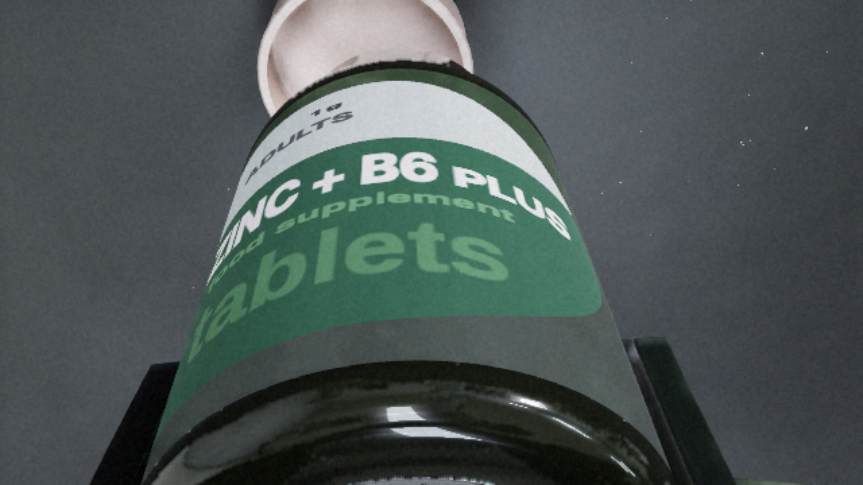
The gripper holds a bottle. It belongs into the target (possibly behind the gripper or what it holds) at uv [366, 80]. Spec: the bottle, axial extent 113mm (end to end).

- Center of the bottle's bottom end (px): (400, 146)
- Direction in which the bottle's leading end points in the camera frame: [-0.04, -0.56, 0.83]
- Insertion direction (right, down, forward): [-0.02, -0.60, 0.80]
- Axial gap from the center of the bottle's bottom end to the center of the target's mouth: 21.4 mm
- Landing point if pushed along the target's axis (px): (400, 104)
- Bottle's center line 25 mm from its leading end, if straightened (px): (399, 207)
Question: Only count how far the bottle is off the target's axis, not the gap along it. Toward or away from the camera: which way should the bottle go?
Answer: Toward the camera
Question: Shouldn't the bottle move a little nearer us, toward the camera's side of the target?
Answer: Yes
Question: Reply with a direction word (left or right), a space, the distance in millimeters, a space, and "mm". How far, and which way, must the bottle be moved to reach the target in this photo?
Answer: left 8.9 mm
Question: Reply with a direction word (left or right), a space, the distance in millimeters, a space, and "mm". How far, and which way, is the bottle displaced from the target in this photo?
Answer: right 8.9 mm
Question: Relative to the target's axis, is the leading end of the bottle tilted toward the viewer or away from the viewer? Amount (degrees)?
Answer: Away, 3.2 deg
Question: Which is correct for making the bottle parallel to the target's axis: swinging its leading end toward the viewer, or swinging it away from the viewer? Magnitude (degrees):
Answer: Toward, 3.2 deg
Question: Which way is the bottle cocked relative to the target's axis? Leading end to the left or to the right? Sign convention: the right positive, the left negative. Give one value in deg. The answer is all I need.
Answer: -0.9
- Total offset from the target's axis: 10.7 mm
